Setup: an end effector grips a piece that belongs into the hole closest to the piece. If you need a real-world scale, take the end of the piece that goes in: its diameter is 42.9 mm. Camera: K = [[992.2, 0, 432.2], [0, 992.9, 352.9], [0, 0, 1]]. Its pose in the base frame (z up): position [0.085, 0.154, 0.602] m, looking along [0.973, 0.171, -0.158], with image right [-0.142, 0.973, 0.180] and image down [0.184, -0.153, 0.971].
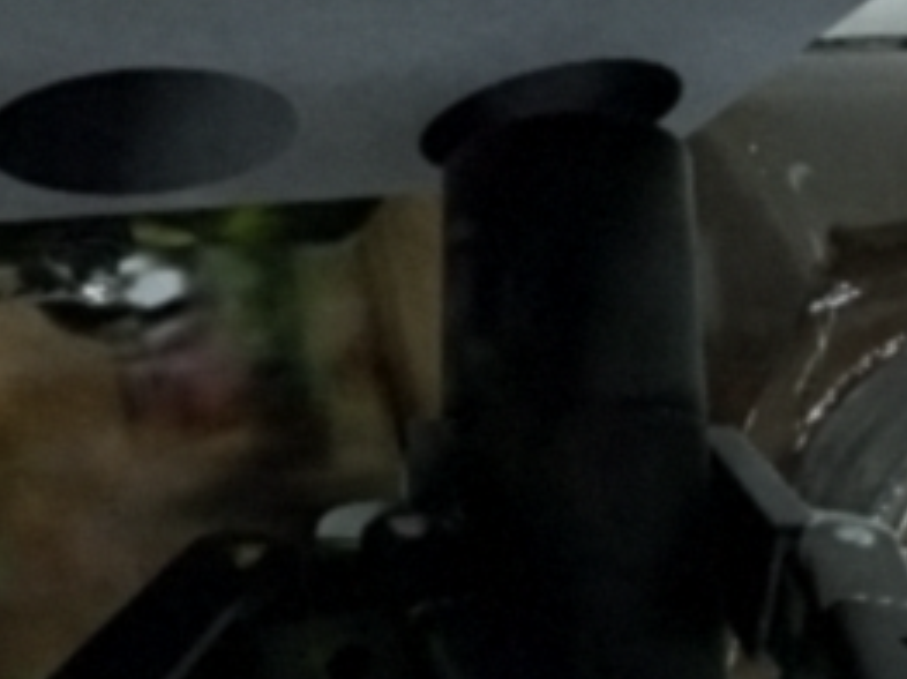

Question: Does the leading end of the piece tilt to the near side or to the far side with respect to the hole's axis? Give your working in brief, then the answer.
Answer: If it were straight, the piece would be seen about 72° from end-on
It's seen about 65° from end-on
Its rear end leans 72 - 65 = 7° to the near side, so its leading end points to the far side
Final answer: far side
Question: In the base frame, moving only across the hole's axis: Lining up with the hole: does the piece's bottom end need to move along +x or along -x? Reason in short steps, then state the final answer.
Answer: Move right ≈ -0.8 mm, along [-0.33, 0.94, 0.00]
Move to the far side ≈ -2.8 mm, along [0.94, 0.33, 0.00]
x: -0.8 × -0.33 + -2.8 × 0.94 = -2.4 mm
Final answer: -x
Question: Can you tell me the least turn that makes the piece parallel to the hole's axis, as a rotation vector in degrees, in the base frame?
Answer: [-12, 4, 0]
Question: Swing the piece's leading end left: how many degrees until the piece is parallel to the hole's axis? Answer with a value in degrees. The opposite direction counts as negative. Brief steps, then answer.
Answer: Leading end at [564, 170]
50 mm back along its center line: [571, 452]
If it were straight, that would be at [624, 451]
The difference has a component of 50.6 px left
At about 6.13 px/mm, that's 50.6 / 6.13 = 8.3 mm
Its rear end leans asin(8.3 / 50) = 10° that way, so its leading end points right
Final answer: 10
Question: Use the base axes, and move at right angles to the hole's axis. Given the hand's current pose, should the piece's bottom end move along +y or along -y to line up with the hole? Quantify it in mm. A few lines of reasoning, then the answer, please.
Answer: Move right ≈ -0.8 mm, along [-0.33, 0.94, 0.00]
Move to the far side ≈ -2.8 mm, along [0.94, 0.33, 0.00]
y: -0.8 × 0.94 + -2.8 × 0.33 = -1.7 mm
Final answer: -y, 1.7 mm
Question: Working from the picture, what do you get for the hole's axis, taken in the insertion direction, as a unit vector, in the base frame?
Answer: [0.00, 0.00, -1.00]
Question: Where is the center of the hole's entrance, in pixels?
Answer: [549, 122]
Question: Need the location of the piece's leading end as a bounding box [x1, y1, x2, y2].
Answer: [442, 109, 690, 217]
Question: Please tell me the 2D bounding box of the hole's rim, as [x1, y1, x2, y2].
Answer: [418, 58, 683, 173]
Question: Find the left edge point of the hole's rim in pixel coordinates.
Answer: [421, 154]
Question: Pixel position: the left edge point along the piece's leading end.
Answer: [444, 180]
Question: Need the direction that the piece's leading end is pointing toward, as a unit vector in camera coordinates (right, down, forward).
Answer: [0.01, -0.97, 0.26]
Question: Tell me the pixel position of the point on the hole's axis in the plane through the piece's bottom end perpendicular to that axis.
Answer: [558, 166]
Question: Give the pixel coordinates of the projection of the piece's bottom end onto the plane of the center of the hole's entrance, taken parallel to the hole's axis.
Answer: [555, 127]
